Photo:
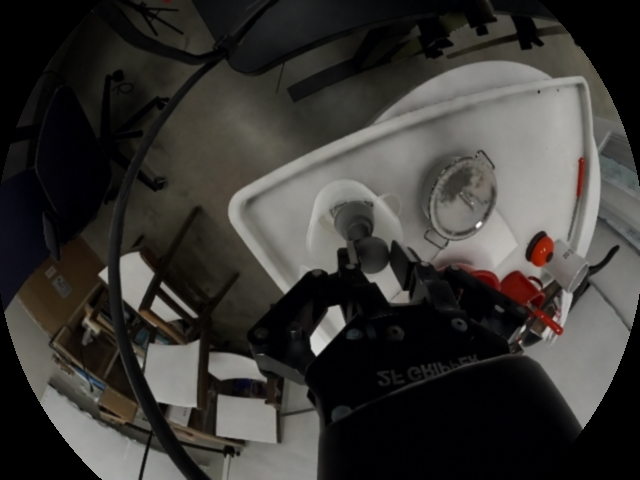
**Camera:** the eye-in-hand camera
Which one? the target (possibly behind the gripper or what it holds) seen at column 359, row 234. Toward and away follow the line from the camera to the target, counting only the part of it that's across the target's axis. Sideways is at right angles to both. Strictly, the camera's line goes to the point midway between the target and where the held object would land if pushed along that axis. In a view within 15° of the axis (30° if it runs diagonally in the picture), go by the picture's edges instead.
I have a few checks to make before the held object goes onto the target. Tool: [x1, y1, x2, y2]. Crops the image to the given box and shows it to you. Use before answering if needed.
[320, 190, 420, 290]
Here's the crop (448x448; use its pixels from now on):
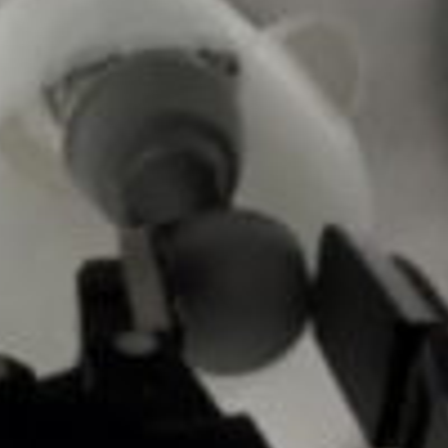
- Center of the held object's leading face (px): (227, 286)
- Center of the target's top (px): (175, 197)
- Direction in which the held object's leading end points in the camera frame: [0.02, -0.39, 0.92]
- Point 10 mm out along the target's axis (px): (184, 223)
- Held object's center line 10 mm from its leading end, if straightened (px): (240, 319)
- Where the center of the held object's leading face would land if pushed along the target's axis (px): (199, 216)
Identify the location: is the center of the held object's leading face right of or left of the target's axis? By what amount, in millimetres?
Right, 3.1 mm
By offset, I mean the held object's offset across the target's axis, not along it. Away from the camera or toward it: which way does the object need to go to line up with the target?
toward
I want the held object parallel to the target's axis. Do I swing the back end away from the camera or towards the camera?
Away
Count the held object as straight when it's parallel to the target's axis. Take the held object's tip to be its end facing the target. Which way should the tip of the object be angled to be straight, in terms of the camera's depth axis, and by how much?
Toward the camera, 7.7°
